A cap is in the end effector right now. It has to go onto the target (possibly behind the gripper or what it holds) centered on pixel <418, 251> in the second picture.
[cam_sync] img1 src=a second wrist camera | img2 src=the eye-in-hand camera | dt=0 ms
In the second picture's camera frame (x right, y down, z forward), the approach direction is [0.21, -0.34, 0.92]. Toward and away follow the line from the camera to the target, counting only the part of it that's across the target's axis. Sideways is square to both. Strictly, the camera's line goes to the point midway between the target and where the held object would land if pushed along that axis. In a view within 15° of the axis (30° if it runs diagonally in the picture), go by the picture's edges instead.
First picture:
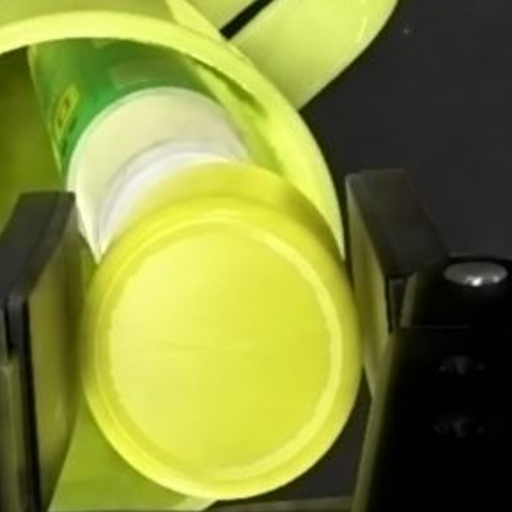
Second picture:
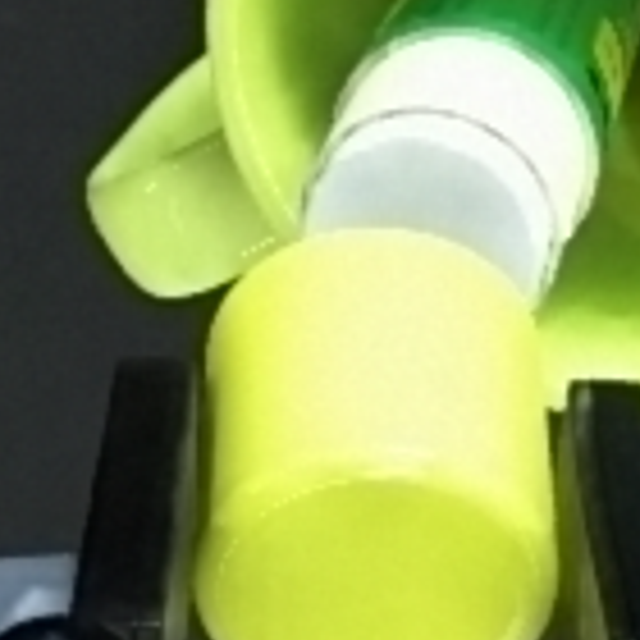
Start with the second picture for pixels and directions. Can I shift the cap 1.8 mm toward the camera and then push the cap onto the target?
Not yet. Swing the cap's back end 15.9° left and 7.9° toward the camera, pivoting on its leading end. Then make that move, and guide it straight on.
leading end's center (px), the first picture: (224, 287)
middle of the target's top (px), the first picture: (191, 240)
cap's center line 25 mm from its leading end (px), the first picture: (220, 337)
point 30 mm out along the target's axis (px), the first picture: (241, 336)
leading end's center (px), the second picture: (373, 359)
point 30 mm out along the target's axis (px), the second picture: (354, 393)
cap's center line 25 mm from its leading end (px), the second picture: (375, 556)
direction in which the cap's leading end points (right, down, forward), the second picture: [-0.01, -0.55, 0.84]
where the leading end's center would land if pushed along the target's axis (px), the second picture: (415, 267)
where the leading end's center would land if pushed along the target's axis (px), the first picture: (192, 228)

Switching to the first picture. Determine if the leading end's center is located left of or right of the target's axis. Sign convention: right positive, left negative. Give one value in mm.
+0.9

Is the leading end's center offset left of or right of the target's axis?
right
